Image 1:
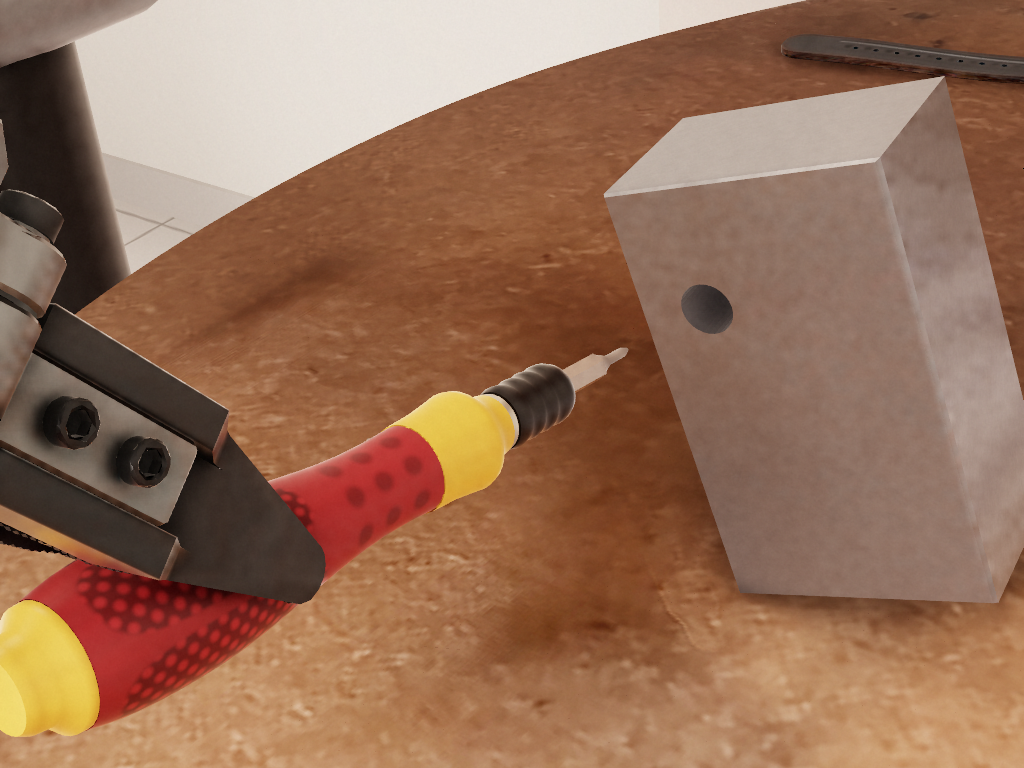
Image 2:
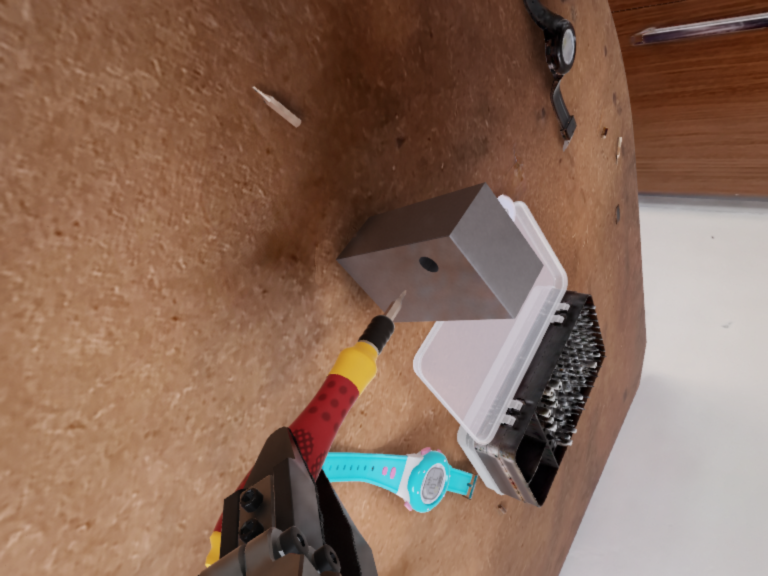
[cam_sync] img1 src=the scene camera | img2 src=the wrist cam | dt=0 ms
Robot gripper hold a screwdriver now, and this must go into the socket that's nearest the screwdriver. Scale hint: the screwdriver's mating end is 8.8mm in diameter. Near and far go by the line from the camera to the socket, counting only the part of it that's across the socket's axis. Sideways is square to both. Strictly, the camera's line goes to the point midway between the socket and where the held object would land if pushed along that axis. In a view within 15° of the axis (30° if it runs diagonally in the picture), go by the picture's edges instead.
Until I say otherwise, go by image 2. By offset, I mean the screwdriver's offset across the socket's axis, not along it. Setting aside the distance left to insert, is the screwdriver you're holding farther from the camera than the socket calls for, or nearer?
Nearer
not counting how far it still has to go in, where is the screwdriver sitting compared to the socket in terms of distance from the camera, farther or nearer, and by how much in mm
nearer, 6 mm
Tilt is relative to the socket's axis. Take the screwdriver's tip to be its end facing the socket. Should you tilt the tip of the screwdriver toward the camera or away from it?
toward
